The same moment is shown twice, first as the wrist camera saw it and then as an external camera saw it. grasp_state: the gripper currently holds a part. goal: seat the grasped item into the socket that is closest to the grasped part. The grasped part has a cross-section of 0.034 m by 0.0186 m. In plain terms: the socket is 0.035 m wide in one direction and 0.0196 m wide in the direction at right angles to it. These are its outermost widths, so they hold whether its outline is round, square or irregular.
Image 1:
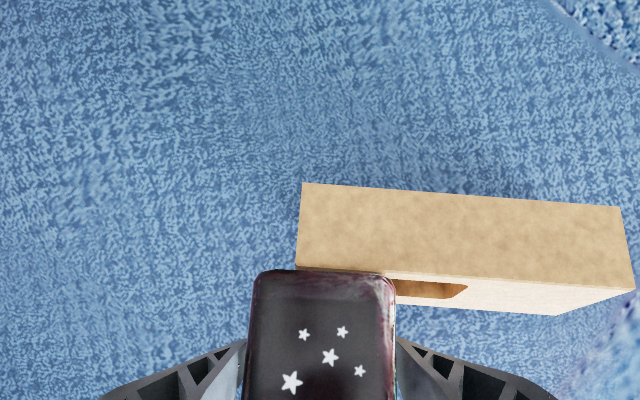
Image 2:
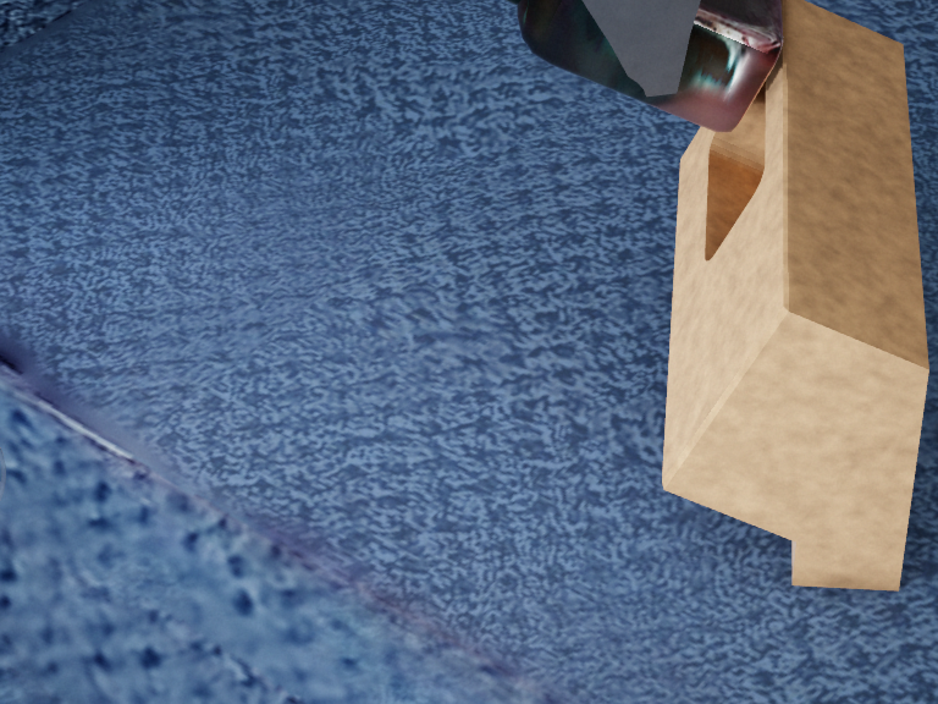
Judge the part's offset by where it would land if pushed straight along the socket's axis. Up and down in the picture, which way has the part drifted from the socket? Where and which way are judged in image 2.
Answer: Up
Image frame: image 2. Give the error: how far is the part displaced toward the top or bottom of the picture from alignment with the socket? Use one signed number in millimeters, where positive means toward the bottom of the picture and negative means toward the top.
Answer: -17.4 mm
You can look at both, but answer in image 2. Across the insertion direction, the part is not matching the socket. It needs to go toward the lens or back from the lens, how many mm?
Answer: Toward the lens, 12.6 mm.
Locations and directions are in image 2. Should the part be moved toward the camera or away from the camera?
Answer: toward the camera
